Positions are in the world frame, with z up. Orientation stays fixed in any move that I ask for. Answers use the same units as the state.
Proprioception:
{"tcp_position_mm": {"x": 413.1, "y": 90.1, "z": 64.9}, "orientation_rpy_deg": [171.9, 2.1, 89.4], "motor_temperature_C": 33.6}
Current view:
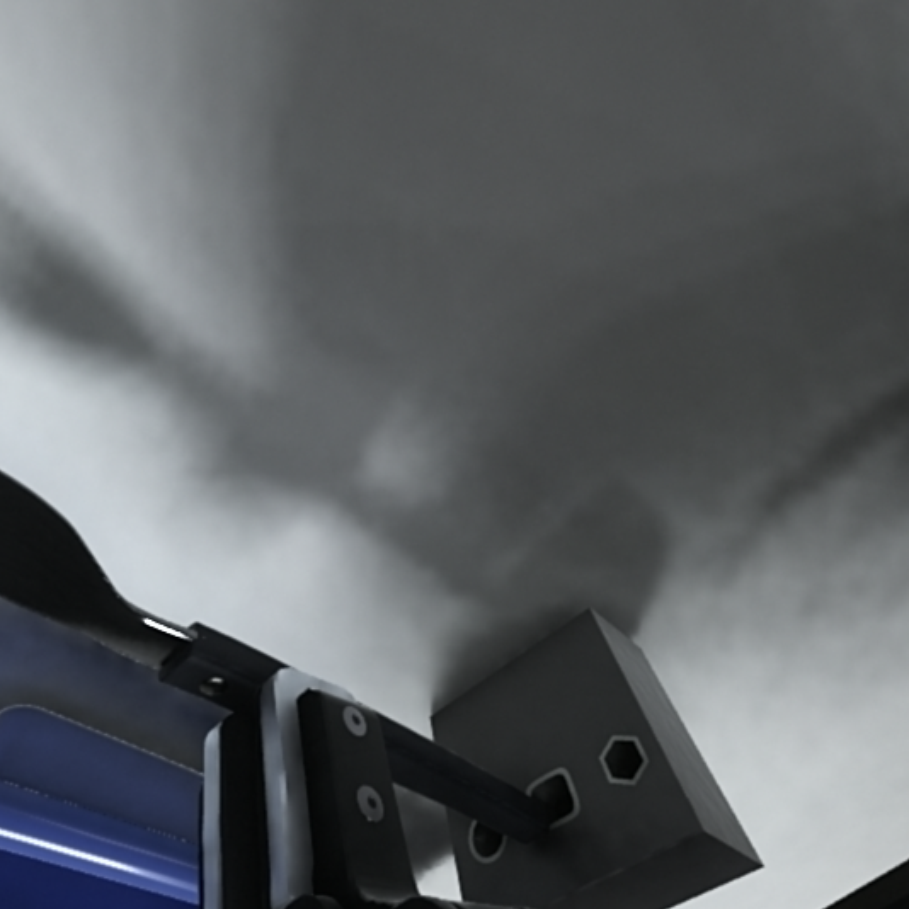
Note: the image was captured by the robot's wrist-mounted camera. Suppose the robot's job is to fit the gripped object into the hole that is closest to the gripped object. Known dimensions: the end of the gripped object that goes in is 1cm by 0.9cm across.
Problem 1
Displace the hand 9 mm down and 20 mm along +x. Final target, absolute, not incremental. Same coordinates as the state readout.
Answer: {"x": 433.1, "y": 90.1, "z": 55.9}
